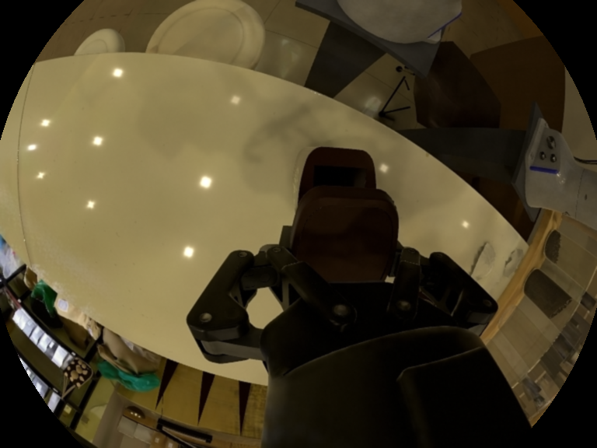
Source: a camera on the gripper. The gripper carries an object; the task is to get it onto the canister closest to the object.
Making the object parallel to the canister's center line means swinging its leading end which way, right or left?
Left
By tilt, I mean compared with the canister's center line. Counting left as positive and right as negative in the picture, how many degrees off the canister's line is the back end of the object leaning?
5°
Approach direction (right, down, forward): [-0.07, -0.35, 0.94]
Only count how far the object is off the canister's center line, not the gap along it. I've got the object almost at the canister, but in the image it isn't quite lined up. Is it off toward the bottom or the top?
bottom
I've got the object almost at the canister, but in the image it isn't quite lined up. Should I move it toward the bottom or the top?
top
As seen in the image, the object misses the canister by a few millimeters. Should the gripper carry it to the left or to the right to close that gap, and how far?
To the right, 5.2 mm
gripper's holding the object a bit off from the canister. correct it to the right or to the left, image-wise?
to the right
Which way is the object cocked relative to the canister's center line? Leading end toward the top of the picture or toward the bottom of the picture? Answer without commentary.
Up
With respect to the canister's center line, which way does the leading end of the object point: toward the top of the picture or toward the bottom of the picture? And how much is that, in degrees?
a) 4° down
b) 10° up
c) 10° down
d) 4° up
b
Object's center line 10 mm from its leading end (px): (342,263)
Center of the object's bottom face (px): (340,254)
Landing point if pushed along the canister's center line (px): (330,234)
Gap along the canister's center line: 35.0 mm
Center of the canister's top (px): (338,206)
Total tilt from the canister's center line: 11°
